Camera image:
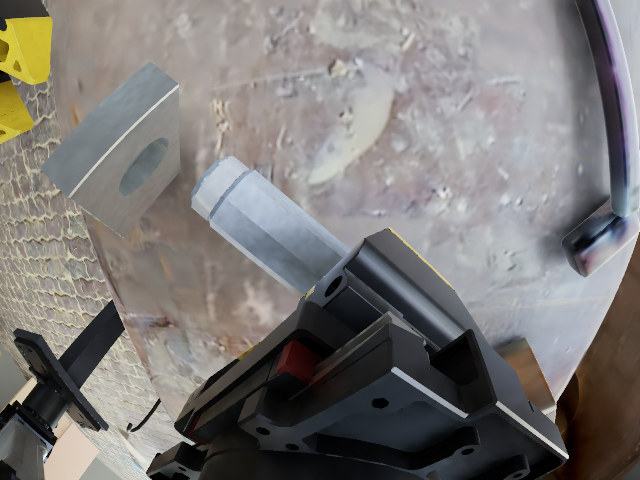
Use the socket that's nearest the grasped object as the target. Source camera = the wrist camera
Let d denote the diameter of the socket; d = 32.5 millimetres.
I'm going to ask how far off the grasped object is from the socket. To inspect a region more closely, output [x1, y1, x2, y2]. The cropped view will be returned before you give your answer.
[60, 0, 390, 330]
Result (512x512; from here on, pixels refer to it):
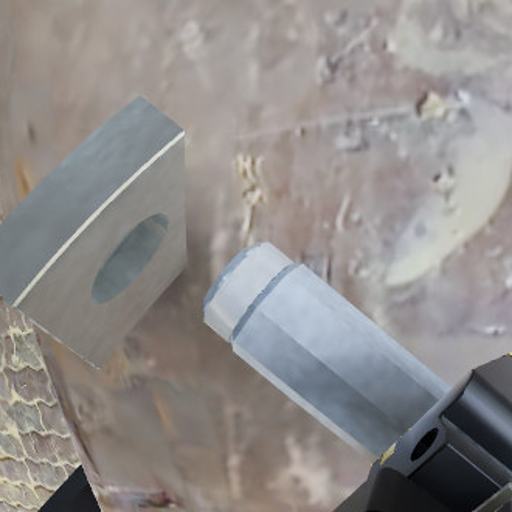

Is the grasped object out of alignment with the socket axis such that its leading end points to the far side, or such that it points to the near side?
Far side

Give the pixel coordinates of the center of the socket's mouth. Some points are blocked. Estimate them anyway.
x=130, y=259

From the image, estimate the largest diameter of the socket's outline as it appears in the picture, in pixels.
114 px

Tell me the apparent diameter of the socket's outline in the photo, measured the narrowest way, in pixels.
36 px

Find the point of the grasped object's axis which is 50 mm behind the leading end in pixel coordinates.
x=365, y=388

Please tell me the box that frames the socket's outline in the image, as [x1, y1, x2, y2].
[91, 213, 168, 304]

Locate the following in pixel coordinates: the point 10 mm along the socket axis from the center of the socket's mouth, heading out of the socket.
x=154, y=280

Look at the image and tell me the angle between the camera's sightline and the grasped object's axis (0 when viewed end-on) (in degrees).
77°

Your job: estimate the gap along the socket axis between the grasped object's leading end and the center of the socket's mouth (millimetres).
27.0 mm

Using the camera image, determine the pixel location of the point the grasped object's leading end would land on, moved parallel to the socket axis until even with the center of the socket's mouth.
x=162, y=218
